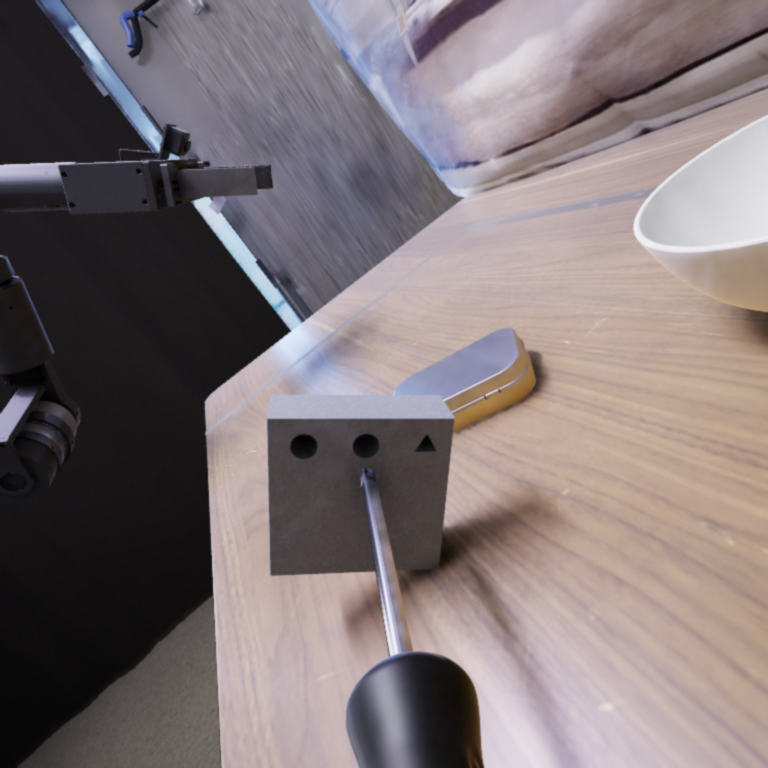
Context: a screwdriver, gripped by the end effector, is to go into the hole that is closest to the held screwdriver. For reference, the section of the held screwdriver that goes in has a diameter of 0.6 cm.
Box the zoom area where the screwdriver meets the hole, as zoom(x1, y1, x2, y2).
zoom(310, 410, 410, 510)
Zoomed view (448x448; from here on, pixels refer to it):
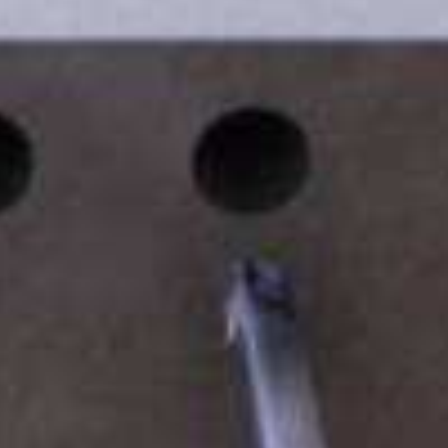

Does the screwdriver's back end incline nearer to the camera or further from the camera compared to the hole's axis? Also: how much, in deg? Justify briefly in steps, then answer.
If it were straight, the screwdriver would be seen about 29° from end-on
It's seen about 29° from end-on
Its back end leans 29 - 29 = 0°
Final answer: 0°

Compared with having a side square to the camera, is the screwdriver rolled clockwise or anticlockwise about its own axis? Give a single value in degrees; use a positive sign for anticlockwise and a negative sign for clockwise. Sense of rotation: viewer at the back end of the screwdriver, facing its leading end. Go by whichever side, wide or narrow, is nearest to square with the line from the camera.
-23

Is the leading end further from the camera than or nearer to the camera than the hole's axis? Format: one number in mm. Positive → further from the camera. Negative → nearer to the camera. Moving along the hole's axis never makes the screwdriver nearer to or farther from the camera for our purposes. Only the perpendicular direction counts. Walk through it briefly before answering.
Leading end at (251, 265), hole at (250, 162)
Gap along the axis ≈ 5.0 mm
Pushed straight in, it lands at (246, 239)
Its miss has a component of 74.5 px further from the camera
Scale that way ≈ 9.73 px/mm
Offset = 74.5 / 9.73 = 7.7 mm
Final answer: 7.7

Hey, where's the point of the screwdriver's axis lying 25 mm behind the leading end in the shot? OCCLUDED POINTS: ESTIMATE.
(278, 412)

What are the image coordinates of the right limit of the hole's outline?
(309, 149)

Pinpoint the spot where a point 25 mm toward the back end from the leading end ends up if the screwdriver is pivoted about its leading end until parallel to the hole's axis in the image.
(281, 414)
